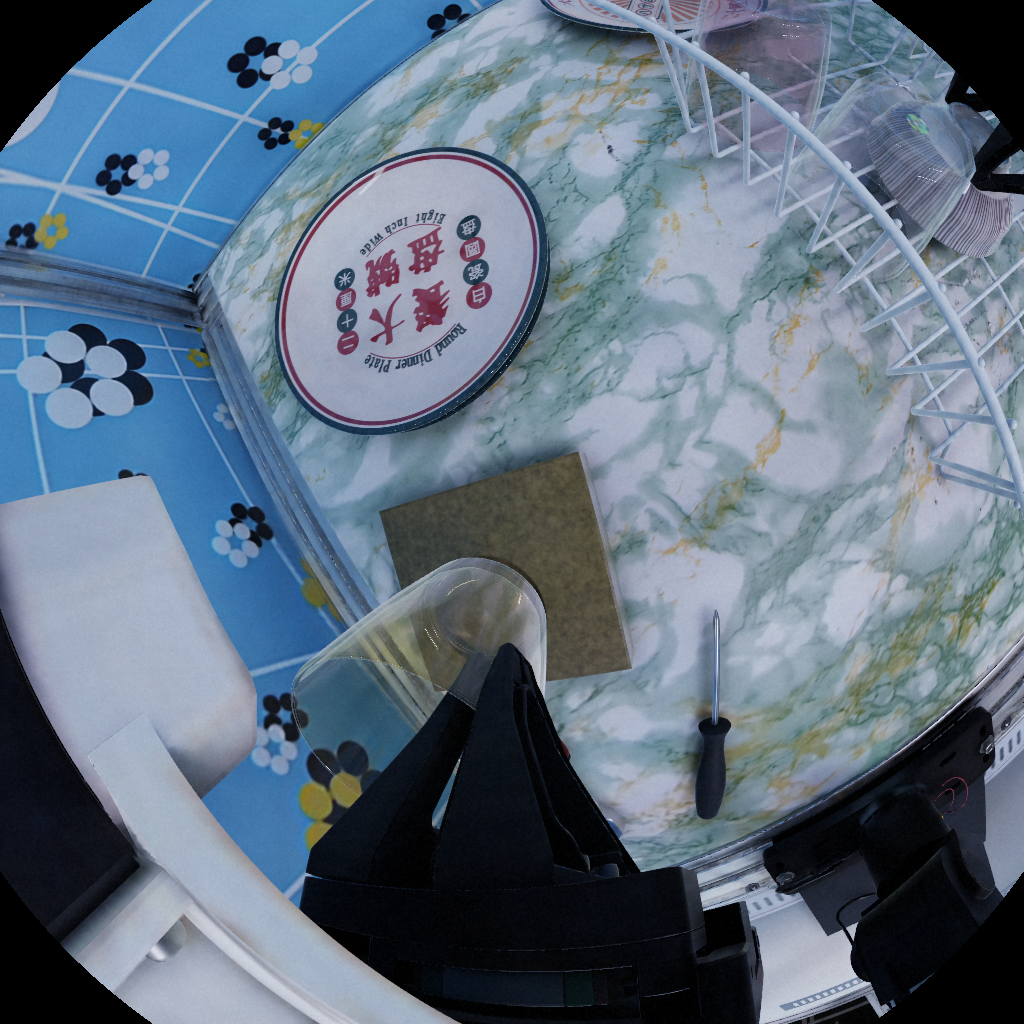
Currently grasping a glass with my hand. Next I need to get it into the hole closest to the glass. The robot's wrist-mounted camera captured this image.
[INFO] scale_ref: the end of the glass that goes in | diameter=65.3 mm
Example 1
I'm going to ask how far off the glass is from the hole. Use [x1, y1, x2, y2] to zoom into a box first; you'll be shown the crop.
[340, 470, 660, 790]
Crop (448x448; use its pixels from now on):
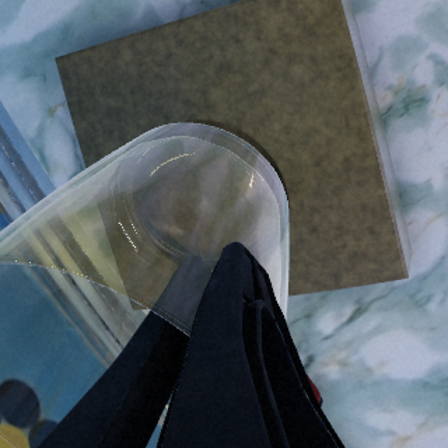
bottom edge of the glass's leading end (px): [206, 272]
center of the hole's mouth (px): [207, 201]
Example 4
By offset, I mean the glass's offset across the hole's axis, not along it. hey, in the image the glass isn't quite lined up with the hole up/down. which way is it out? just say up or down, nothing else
up
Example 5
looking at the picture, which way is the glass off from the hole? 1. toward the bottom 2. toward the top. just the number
2
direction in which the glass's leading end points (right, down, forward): [0.22, -0.30, 0.93]
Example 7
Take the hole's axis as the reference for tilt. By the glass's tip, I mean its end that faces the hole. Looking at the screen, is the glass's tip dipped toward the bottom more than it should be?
No
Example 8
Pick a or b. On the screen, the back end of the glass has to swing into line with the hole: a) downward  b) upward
b
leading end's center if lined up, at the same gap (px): [175, 230]
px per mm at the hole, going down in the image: 2.4
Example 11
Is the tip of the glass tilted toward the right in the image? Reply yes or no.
no
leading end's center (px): [199, 202]
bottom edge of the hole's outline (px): [208, 276]
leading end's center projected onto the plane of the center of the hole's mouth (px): [229, 176]
